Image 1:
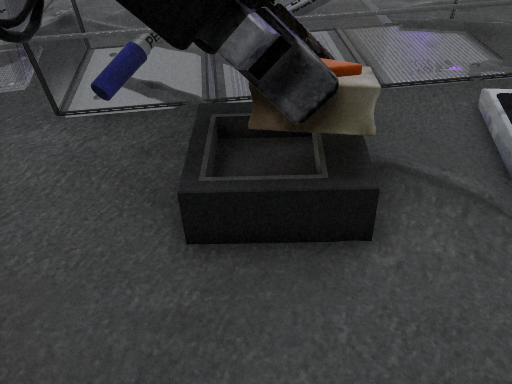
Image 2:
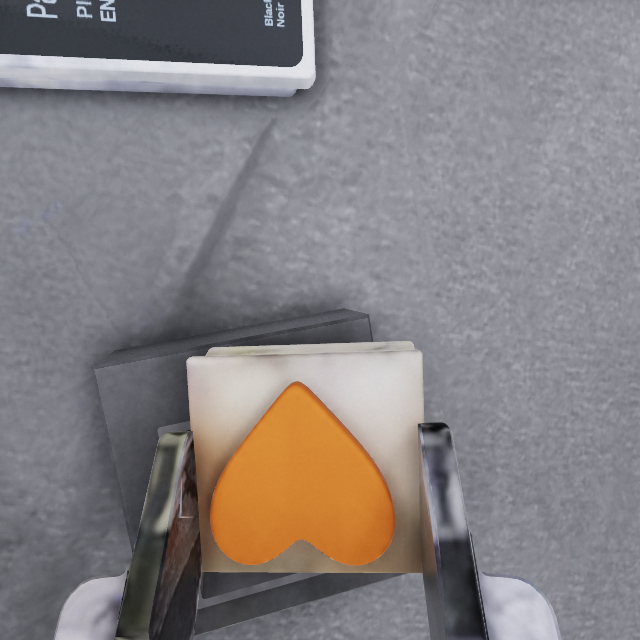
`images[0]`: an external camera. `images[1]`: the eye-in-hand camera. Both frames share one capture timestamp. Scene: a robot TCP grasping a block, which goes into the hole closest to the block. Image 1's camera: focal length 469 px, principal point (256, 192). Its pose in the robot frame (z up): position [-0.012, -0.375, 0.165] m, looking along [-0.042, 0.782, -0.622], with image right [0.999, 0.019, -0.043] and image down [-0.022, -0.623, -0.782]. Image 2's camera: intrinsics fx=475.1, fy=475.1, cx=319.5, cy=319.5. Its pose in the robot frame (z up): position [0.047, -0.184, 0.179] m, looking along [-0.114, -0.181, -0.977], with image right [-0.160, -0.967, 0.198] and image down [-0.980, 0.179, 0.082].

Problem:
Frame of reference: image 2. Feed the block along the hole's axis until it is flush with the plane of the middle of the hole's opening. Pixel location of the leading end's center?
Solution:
(301, 416)

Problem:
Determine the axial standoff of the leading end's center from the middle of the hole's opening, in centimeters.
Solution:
1.9 cm

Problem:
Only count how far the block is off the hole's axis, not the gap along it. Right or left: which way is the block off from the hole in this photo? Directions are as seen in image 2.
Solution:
It's off to the right.

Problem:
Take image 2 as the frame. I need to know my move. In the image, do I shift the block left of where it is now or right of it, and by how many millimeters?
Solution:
Left of it, 15 mm

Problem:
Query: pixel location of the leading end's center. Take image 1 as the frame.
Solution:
(312, 117)

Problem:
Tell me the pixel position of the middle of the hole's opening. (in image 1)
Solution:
(263, 142)

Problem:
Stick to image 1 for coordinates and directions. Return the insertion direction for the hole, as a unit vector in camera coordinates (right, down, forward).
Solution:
[0.04, 0.78, 0.62]

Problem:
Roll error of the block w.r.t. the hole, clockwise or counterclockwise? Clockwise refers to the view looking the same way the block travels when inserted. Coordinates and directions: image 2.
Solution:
clockwise

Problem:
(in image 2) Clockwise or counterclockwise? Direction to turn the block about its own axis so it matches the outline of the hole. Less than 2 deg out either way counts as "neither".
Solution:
counterclockwise

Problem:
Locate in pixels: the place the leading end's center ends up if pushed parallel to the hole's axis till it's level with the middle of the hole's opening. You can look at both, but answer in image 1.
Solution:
(311, 155)

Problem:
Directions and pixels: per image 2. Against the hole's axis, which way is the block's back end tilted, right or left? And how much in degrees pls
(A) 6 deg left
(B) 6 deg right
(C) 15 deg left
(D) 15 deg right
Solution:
C

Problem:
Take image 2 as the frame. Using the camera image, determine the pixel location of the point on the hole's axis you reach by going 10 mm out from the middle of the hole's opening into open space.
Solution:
(280, 512)

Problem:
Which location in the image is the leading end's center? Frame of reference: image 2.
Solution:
(314, 438)

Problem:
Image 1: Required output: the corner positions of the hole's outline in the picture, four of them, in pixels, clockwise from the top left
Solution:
(215, 116), (312, 113), (321, 174), (205, 177)

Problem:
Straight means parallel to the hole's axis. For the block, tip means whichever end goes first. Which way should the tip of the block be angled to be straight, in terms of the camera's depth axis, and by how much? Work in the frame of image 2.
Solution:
Toward the camera, 6°

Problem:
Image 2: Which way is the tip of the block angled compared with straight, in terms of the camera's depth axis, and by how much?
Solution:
Away from the camera, 6°

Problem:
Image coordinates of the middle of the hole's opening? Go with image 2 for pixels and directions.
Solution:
(276, 496)

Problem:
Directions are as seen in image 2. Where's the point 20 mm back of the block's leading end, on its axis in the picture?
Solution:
(305, 469)

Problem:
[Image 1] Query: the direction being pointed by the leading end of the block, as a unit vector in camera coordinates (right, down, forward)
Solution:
[-0.02, 0.92, 0.39]

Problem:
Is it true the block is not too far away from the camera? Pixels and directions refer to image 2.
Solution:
Yes

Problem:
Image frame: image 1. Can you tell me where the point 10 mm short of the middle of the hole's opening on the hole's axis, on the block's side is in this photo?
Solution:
(262, 124)

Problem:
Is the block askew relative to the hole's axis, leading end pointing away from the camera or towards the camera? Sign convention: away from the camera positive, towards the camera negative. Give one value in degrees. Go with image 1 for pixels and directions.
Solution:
-16

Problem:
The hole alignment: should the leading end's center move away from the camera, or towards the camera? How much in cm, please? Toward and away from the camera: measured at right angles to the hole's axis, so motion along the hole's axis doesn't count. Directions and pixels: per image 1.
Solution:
away, 1.1 cm

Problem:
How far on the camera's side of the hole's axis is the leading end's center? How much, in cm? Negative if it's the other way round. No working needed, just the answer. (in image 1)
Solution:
1.1
